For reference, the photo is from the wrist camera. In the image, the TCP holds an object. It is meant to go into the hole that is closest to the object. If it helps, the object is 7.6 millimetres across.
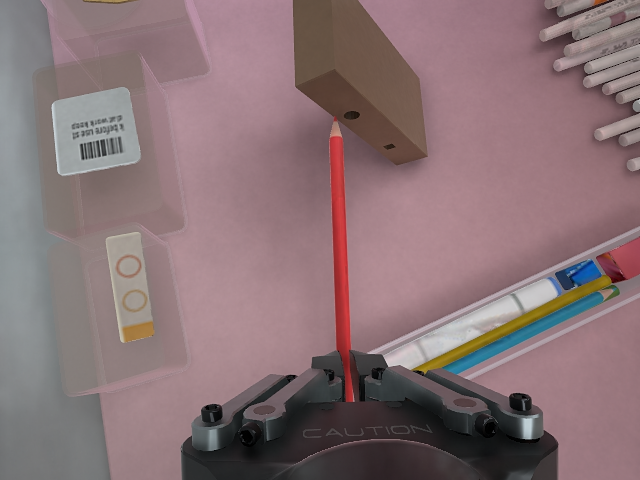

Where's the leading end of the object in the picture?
(335, 116)
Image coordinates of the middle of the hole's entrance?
(351, 115)
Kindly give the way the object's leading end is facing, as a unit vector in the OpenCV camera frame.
[-0.03, -0.98, 0.19]
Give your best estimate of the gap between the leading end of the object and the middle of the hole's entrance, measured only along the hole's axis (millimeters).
1.9
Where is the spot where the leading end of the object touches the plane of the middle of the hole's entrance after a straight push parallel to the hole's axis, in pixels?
(335, 113)
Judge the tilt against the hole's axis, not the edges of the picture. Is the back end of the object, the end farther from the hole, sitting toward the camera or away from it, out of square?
Away from it
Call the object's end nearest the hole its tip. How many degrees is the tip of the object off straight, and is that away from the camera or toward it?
4°, toward the camera
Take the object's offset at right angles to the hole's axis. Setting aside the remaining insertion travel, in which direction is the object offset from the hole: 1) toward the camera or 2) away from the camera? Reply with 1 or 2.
1
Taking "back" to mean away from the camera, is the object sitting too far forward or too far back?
too far forward
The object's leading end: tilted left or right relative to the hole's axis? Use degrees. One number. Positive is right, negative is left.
1
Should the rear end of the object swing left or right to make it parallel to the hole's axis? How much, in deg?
1° right
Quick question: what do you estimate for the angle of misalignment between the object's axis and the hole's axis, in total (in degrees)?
4
